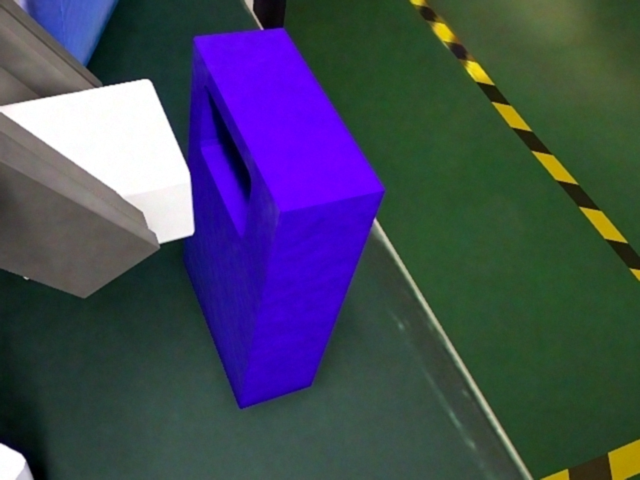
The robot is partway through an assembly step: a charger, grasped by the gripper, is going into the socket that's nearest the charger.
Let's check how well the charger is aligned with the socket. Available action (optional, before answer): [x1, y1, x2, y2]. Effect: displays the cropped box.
[0, 30, 350, 380]
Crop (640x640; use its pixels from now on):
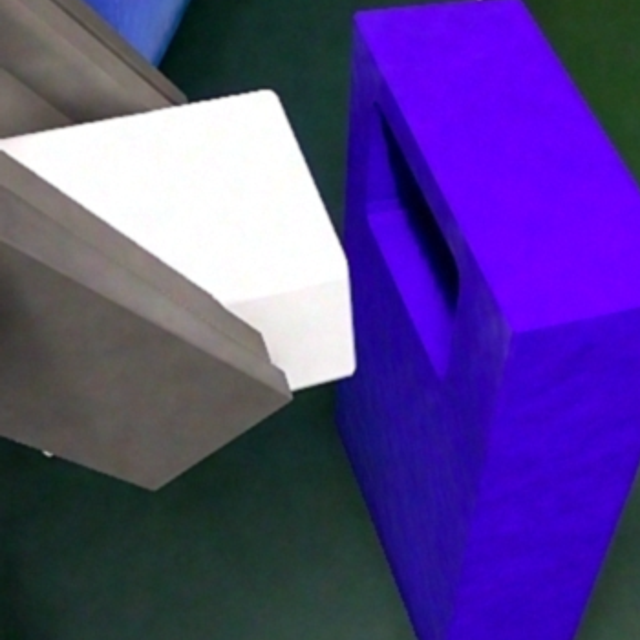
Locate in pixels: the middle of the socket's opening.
[408, 241]
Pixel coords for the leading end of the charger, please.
[315, 230]
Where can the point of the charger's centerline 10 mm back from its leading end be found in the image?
[245, 246]
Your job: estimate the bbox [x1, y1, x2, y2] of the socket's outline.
[365, 92, 461, 389]
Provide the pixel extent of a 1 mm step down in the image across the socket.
6.7
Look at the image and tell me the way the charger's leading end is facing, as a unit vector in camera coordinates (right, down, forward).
[0.91, -0.26, 0.31]
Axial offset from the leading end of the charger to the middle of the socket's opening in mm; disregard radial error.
14.0 mm
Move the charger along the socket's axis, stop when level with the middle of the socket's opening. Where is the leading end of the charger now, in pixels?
[408, 215]
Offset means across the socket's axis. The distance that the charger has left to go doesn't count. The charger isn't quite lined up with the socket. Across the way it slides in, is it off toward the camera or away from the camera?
toward
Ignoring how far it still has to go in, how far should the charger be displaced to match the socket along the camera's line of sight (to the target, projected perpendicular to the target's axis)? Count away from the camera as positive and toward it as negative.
+2.5 mm
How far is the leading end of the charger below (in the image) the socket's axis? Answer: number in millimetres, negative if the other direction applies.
-3.7
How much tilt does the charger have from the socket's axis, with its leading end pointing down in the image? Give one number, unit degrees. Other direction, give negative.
-3
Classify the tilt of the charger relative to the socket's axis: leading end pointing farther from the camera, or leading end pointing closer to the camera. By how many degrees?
4 degrees closer
